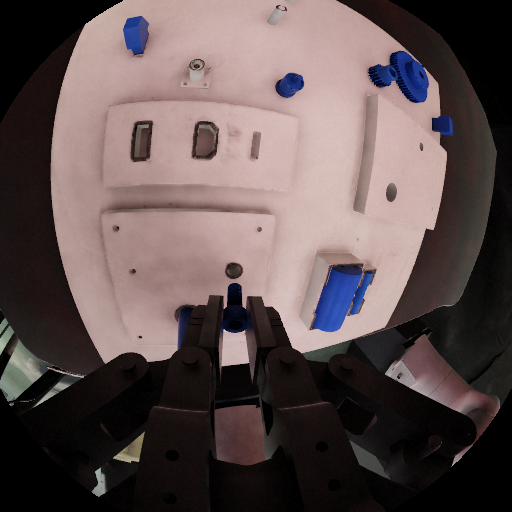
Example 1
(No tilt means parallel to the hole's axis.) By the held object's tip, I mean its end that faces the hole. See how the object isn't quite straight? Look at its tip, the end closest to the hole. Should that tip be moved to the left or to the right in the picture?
Left

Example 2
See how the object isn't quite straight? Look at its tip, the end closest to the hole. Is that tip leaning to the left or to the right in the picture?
Right

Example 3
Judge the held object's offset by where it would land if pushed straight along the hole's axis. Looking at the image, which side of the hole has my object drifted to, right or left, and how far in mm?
Left, 2.9 mm

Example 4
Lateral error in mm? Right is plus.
-2.9 mm

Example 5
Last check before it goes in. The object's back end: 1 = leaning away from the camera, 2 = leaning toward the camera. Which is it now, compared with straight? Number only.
1
